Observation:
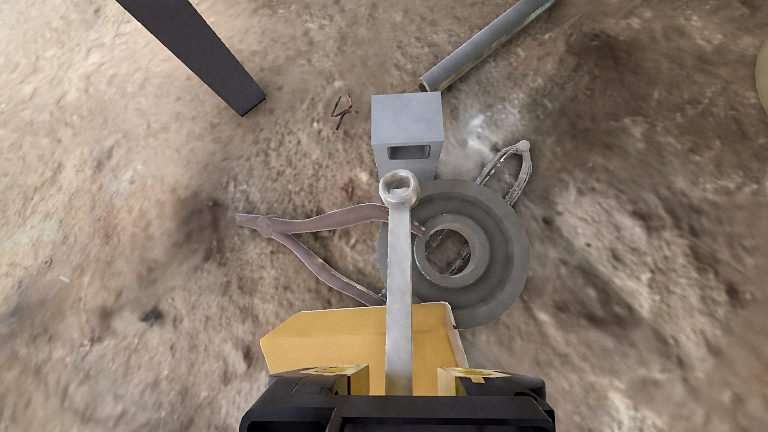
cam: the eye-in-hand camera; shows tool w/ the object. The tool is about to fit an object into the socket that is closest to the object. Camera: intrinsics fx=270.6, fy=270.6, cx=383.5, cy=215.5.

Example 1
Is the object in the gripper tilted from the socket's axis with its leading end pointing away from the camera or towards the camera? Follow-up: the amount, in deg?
Away, 13°

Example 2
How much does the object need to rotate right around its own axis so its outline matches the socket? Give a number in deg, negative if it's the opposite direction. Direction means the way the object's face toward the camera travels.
+9

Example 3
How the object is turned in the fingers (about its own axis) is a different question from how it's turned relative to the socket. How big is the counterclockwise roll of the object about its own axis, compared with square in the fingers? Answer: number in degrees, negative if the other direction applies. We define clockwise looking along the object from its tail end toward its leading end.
+10

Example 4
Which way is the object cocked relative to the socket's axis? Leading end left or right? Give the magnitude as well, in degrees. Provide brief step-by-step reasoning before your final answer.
Leading end at [399, 175]
50 mm back along its center line: [400, 237]
If it were straight, that would be at [401, 242]
The difference has a component of 0.1 px left
At about 1.49 px/mm, that's 0.1 / 1.49 = 0.1 mm
Its tail end leans asin(0.1 / 50) = 0° that way
Answer: 0°

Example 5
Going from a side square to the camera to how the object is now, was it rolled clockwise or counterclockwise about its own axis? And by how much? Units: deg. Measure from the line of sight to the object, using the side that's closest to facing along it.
Counterclockwise, 10°

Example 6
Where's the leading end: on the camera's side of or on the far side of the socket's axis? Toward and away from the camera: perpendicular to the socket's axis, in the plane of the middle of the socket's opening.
Camera's side
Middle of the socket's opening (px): [408, 152]
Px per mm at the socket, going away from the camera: 0.6

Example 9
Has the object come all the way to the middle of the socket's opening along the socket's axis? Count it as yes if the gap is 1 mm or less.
No
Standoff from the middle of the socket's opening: 20.3 mm
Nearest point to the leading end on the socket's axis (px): [409, 177]
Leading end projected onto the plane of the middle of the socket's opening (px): [398, 150]
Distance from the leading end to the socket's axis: 8.9 mm
